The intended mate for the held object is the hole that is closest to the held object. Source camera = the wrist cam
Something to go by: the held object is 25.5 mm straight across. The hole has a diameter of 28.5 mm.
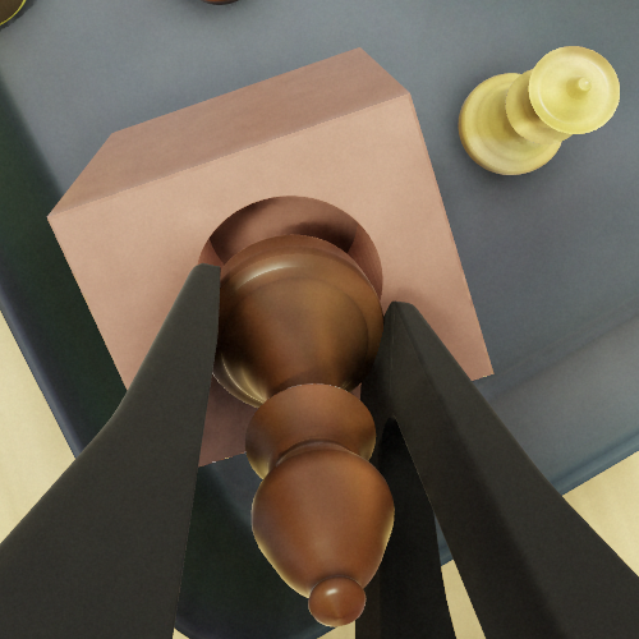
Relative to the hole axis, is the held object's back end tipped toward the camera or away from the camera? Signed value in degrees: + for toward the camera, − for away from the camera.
-2
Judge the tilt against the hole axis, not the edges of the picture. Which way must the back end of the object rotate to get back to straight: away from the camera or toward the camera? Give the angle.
Toward the camera, 2°
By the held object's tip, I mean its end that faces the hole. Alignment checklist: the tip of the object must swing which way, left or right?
right
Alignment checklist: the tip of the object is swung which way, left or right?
left
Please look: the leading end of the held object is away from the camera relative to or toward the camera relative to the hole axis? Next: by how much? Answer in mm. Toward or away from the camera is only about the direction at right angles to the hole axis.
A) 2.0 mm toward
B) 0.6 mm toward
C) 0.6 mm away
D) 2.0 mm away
D
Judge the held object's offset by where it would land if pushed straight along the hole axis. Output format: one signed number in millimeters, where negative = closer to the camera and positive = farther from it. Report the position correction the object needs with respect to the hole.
-2.0
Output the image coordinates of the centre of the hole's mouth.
x=289, y=284
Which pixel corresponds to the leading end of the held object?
x=289, y=307
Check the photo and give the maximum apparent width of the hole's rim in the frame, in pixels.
188 px
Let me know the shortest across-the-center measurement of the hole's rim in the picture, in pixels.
171 px
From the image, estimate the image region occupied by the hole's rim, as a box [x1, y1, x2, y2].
[194, 195, 382, 367]
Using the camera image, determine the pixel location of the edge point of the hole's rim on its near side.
x=280, y=196
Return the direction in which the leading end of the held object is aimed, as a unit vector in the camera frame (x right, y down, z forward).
[-0.07, -0.30, 0.95]
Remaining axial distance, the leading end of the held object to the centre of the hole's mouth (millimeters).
3.3 mm
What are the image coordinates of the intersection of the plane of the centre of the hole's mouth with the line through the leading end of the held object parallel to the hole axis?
x=288, y=297
